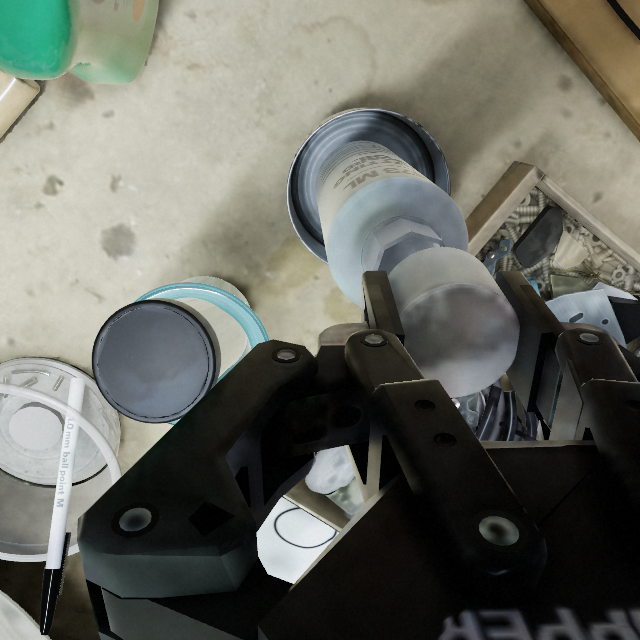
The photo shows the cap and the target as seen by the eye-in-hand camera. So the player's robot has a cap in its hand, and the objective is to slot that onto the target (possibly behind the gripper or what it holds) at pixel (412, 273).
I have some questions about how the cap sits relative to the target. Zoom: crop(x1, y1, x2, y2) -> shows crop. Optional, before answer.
crop(330, 190, 510, 370)
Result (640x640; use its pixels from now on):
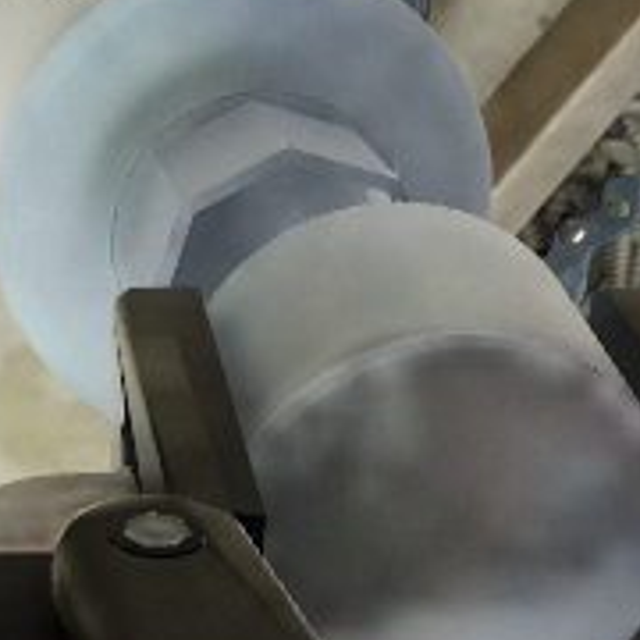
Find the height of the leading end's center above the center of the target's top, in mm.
23.1 mm
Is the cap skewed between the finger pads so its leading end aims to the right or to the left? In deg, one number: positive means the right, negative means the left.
0
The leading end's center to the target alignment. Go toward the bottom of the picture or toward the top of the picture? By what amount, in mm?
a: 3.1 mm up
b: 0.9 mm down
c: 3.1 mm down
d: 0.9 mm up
d
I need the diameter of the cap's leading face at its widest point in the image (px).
413 px
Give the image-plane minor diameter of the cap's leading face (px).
359 px
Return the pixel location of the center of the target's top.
[294, 296]
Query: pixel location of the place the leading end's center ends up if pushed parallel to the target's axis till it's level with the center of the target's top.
[323, 305]
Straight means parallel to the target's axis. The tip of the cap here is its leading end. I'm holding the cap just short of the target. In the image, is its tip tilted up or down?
Up
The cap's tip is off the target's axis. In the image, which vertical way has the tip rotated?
Up
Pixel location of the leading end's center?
[379, 392]
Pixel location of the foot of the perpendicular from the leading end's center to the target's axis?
[346, 382]
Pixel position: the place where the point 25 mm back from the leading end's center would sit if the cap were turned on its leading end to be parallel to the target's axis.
[457, 514]
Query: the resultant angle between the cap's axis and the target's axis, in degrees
6 degrees
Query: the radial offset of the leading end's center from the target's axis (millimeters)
2.8 mm
